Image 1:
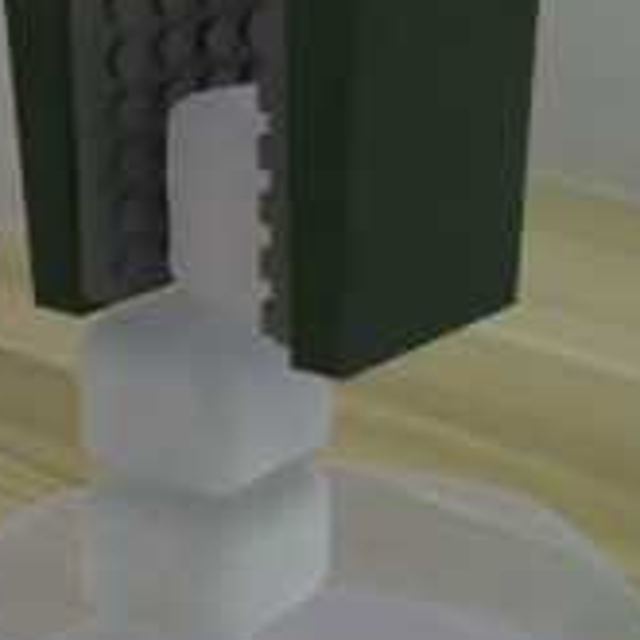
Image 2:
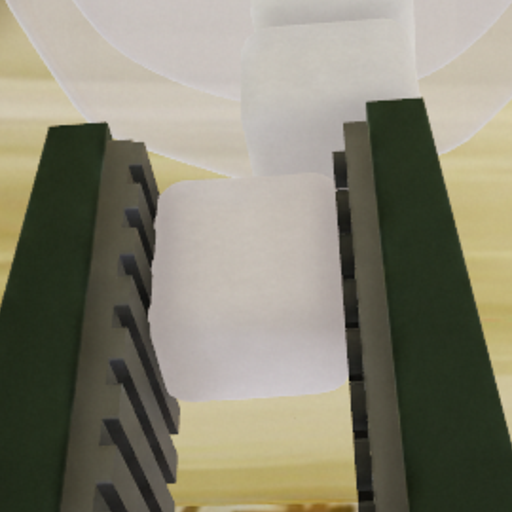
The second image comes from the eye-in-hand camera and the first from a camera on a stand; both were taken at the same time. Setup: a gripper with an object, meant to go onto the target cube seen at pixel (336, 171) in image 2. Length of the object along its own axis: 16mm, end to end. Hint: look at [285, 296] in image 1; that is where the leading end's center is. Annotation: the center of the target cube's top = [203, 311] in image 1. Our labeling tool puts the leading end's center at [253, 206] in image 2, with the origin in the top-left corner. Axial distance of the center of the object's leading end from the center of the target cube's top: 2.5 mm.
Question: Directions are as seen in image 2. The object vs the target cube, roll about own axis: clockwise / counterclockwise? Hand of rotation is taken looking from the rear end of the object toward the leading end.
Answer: clockwise
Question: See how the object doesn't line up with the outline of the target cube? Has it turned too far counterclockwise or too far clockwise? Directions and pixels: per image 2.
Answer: clockwise
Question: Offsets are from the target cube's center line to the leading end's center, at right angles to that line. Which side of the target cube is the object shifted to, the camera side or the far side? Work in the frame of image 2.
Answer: The far side, 2 mm.
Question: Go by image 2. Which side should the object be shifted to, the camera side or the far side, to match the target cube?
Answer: The camera side, 2 mm.
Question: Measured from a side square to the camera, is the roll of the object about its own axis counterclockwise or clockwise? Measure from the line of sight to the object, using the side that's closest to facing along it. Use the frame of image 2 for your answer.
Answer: counterclockwise
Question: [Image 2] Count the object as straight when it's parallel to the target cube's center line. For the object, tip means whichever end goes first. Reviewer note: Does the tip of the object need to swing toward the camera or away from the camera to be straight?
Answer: The tip needs to swing 2.9° away from the camera.
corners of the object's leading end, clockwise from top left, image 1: [160, 295], [263, 264], [409, 297], [309, 332]
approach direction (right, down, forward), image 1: [0.01, 0.96, 0.29]
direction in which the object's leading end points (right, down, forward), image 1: [-0.01, 0.97, 0.25]
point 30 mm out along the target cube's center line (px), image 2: [357, 498]
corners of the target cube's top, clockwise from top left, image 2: [244, 122], [417, 108], [418, 215], [264, 227]
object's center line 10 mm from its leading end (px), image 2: [253, 304]
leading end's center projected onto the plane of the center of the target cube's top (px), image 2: [253, 185]
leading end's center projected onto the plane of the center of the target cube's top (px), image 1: [286, 325]
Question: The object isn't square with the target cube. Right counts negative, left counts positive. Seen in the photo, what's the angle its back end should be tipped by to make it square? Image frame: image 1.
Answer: 1.6°
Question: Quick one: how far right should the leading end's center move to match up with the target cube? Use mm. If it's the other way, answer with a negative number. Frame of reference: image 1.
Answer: -7
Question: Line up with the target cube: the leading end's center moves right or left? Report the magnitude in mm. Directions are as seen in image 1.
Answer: 7 mm left
